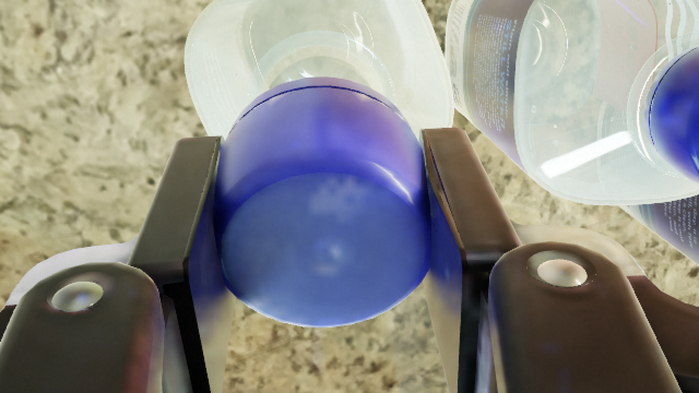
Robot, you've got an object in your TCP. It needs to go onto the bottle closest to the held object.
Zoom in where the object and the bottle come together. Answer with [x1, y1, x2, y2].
[120, 0, 420, 300]
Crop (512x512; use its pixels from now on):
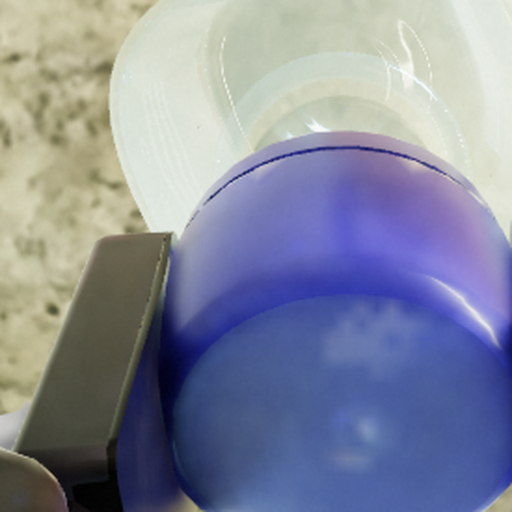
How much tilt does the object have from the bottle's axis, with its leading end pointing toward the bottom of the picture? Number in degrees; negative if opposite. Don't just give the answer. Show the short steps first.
Leading end at (342, 271)
20 mm back along its center line: (347, 420)
If it were straight, that would be at (341, 336)
The difference has a component of 89.9 px toward the bottom of the picture
At about 12.92 px/mm, that's 89.9 / 12.92 = 7.0 mm
Its tail end leans asin(7.0 / 20) = 20° that way, so its leading end points toward the top of the picture
Answer: -20
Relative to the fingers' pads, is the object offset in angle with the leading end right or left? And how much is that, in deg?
0°
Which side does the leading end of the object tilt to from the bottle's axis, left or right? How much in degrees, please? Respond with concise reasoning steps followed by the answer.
Leading end at (342, 271)
20 mm back along its center line: (347, 420)
If it were straight, that would be at (341, 336)
The difference has a component of 5.3 px right
At about 13.64 px/mm, that's 5.3 / 13.64 = 0.4 mm
Its tail end leans asin(0.4 / 20) = 1° that way, so its leading end points left
Answer: 1° left
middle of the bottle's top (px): (341, 213)
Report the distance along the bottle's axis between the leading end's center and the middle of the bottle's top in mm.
Hard to tell from nearly end-on: roughly 27 to 41 mm. A side view would help.
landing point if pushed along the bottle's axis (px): (344, 209)
